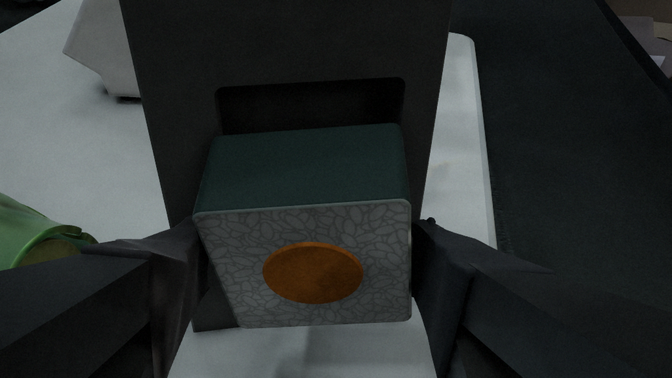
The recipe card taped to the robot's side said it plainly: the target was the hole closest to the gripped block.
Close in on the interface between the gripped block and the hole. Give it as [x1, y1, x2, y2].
[140, 0, 450, 310]
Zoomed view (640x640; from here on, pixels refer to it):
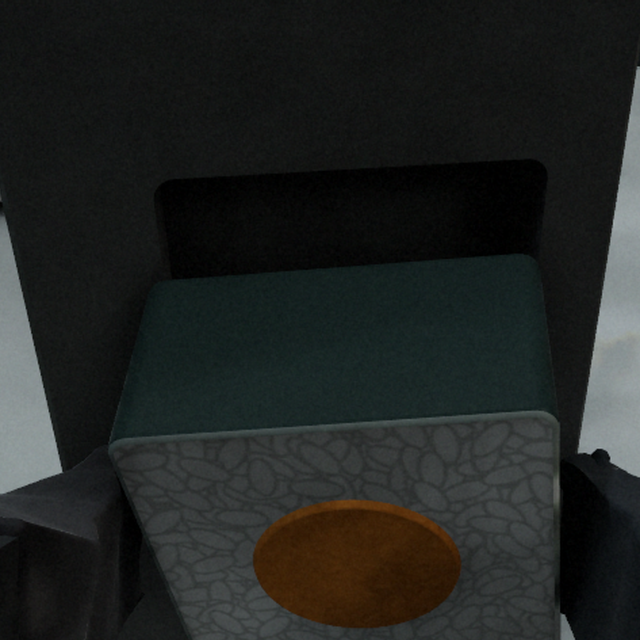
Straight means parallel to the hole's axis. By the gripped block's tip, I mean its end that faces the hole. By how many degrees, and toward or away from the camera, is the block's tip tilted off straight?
5 degrees, toward the camera.
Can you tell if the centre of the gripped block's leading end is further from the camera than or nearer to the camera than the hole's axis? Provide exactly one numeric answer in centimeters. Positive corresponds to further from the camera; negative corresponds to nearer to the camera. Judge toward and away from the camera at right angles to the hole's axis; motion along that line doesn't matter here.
0.39
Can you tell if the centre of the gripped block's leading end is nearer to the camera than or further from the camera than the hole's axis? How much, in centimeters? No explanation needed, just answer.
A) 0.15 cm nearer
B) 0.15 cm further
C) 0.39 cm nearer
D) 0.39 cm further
D
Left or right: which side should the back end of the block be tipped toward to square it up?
Right
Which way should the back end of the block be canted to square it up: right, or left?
It should be canted right.
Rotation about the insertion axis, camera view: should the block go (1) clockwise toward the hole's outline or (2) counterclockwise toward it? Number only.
1
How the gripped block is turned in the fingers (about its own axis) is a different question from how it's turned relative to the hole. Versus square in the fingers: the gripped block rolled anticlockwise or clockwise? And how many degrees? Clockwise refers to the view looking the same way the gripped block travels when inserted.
12 degrees anticlockwise
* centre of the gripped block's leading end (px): [364, 396]
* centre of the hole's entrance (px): [356, 334]
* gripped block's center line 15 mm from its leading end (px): [359, 509]
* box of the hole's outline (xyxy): [150, 157, 549, 485]
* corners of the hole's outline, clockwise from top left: [150, 180], [549, 157], [517, 453], [190, 485]
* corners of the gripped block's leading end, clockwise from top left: [146, 273], [538, 242], [543, 497], [229, 516]
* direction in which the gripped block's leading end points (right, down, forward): [0.01, -0.71, 0.71]
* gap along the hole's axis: 0.57 cm
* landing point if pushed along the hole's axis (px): [357, 364]
